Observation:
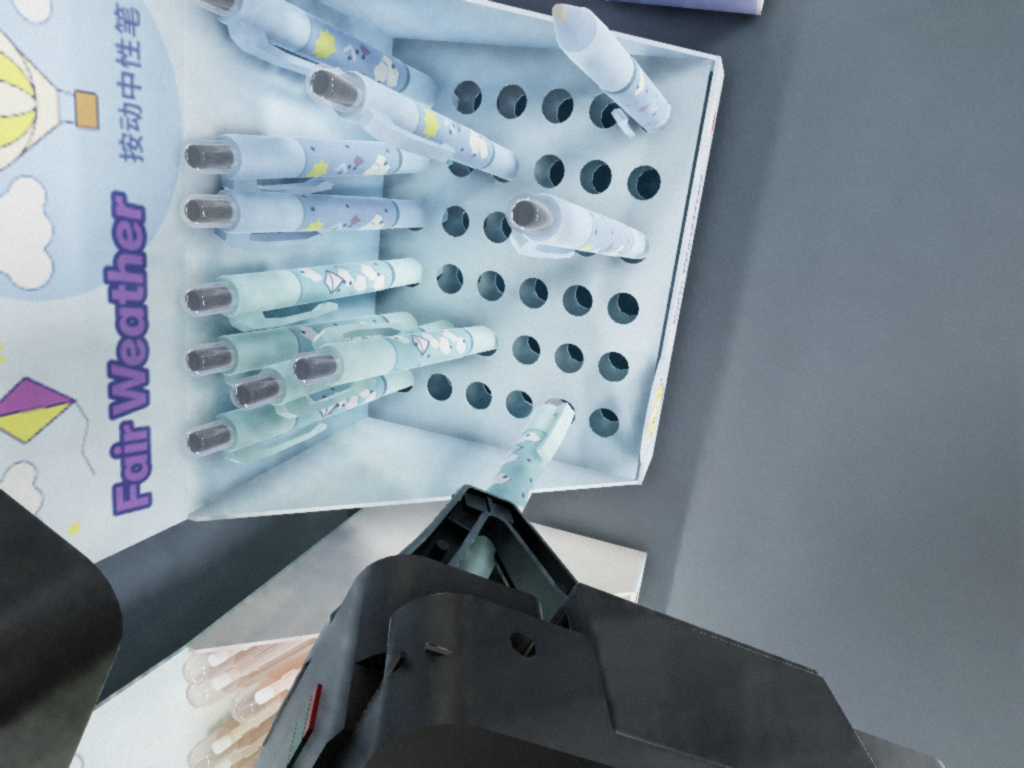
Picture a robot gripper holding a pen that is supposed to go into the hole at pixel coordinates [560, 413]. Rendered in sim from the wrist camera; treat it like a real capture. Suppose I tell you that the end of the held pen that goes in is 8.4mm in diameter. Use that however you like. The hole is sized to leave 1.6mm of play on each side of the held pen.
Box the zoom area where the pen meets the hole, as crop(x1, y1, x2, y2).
crop(490, 320, 630, 460)
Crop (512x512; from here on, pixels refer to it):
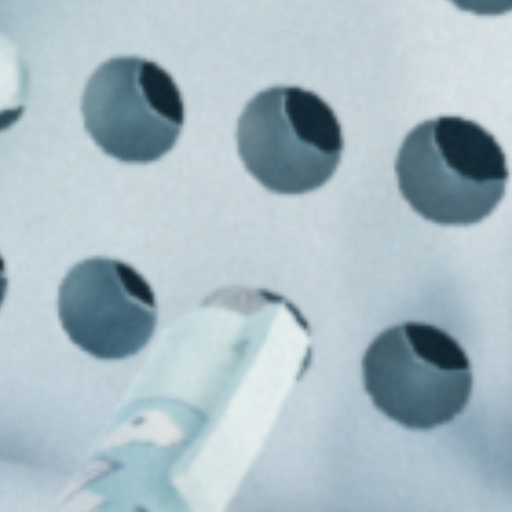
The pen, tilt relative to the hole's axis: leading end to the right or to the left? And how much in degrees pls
Left, 5°
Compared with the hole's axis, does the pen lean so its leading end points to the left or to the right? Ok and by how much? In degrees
Left, 5°
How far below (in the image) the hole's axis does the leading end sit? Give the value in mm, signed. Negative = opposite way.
-9
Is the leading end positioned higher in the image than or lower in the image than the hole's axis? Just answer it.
Higher
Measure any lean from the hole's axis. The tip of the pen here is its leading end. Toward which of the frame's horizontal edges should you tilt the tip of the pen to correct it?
Toward the bottom edge
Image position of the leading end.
x=240, y=321
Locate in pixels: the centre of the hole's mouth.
x=257, y=342
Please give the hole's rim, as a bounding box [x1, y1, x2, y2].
[204, 289, 311, 395]
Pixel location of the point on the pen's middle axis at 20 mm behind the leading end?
x=200, y=392
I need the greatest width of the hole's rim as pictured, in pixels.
111 px
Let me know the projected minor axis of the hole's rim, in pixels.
101 px
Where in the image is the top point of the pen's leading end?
x=240, y=280
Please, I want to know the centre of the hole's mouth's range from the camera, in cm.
27.4 cm
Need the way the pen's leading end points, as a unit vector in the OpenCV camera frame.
[0.23, -0.28, 0.93]
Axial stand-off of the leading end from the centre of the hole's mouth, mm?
22 mm
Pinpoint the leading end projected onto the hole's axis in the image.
x=202, y=406
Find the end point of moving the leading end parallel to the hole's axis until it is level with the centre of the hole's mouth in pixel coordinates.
x=294, y=263
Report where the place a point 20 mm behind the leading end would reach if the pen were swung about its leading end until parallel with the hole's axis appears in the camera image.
x=182, y=383
